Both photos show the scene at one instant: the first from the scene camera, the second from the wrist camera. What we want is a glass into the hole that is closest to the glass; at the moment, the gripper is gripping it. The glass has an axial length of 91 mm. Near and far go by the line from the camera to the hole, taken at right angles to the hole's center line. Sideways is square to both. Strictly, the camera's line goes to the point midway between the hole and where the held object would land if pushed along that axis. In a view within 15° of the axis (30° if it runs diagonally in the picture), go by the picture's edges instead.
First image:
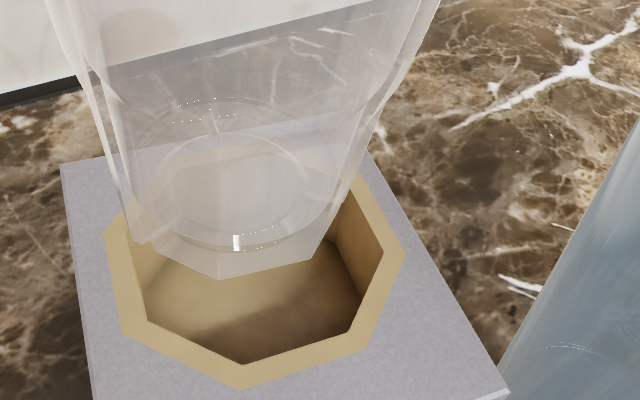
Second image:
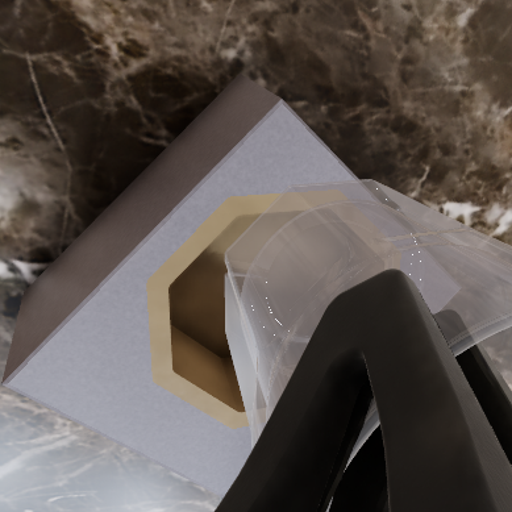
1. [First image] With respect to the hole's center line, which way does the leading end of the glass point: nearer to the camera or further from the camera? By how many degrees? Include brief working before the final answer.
If it were straight, the glass would be seen about 41° from end-on
It's seen about 42° from end-on
Its rear end leans 42 - 41 = 1° further from the camera, so its leading end points nearer to the camera
=> 1 deg nearer

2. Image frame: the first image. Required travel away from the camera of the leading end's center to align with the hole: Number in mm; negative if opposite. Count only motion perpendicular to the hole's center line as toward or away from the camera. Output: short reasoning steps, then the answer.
The first image: leading end at [233, 187], hole at [256, 242]
The second image: leading end at [324, 276], hole at [283, 313]
Let g be the gap along the axis, d the offset away from the first image's camera, and s the offset to the right in the first image
s ≈ -6.6 mm
In the first image it looks 16.3 mm out along the axis: 0.58 g + 0.81 d + 0.03 s = 16.3
In the second image it looks 16.4 mm across the axis (right is positive): 1.0 d + 0.05 s = 16.4
Solving: g = 5.1 mm, d = 16.7 mm
=> -16.7

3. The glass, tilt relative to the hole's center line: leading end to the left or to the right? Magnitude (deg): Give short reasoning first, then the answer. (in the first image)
Leading end at [233, 187]
50 mm back along its center line: [241, 43]
If it were straight, that would be at [228, 44]
The difference has a component of 12.4 px to the right
At about 4.37 px/mm, that's 12.4 / 4.37 = 2.8 mm
Its rear end leans asin(2.8 / 50) = 3° that way, so its leading end points to the left
=> 3 deg left

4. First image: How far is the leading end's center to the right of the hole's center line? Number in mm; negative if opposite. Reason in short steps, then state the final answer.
Leading end at [233, 187], hole at [256, 242]
Gap along the axis ≈ 5.0 mm
Pushed straight in, it lands at [233, 198]
Its miss has a component of 22.5 px to the left
Scale that way ≈ 3.43 px/mm
Offset = 22.5 / 3.43 = 6.6 mm
=> -6.6

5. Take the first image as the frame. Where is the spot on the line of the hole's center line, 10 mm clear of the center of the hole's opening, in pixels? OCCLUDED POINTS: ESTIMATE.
[256, 221]

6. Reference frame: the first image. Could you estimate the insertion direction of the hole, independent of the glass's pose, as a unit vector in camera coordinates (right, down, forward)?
[-0.09, 0.64, 0.76]

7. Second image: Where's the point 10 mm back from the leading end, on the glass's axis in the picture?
[337, 291]

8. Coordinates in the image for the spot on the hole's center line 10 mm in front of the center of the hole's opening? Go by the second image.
[292, 329]

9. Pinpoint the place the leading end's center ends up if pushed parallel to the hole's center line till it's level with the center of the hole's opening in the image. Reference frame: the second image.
[319, 269]

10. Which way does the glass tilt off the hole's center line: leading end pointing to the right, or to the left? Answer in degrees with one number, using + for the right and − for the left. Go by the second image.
-1
